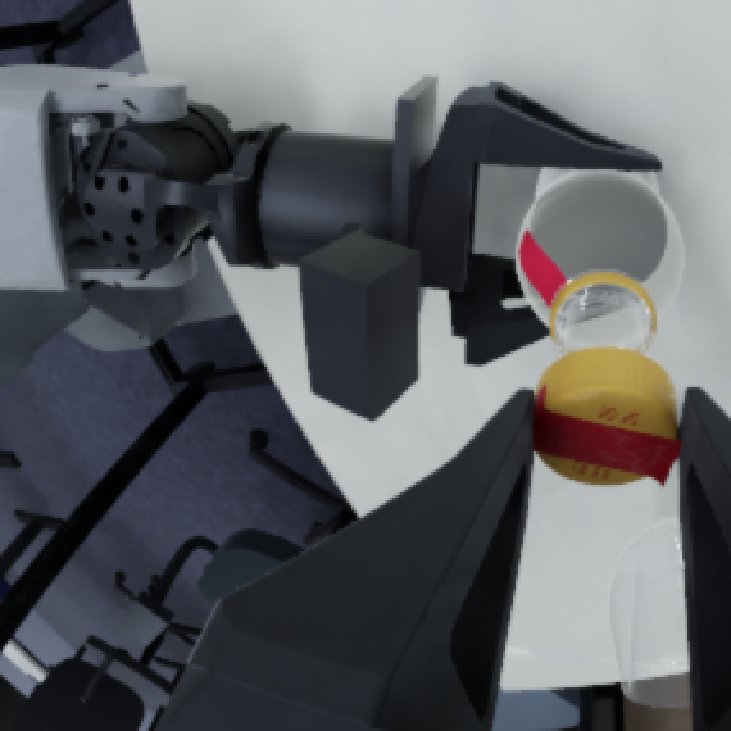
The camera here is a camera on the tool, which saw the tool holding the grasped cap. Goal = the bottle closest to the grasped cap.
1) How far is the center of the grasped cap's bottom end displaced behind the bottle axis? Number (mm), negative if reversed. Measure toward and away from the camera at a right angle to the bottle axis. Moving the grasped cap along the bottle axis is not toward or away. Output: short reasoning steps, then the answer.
Leading end at [605, 400], bottle at [604, 349]
Gap along the axis ≈ 33.3 mm
Pushed straight on, it lands at [603, 322]
Its miss has a component of 26.7 px toward the viewer
Scale that way ≈ 3.17 px/mm
Offset = 26.7 / 3.17 = 8.4 mm
=> -8.4
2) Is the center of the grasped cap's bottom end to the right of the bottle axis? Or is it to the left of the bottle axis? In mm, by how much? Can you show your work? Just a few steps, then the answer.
Leading end at [605, 400], bottle at [604, 349]
Gap along the axis ≈ 33.3 mm
Pushed straight on, it lands at [603, 322]
Its miss has a component of 0.4 px to the left
Scale that way ≈ 3.78 px/mm
Offset = 0.4 / 3.78 = 0.1 mm
=> 0.1 mm left
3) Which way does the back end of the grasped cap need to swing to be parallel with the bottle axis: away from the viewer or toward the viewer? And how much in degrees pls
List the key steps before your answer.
If it were straight, the grasped cap would be seen about 38° from end-on
It's seen about 44° from end-on
Its back end leans 44 - 38 = 6° away from the viewer, so its leading end points toward the viewer
=> 6° toward
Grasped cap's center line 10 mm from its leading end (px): [604, 434]
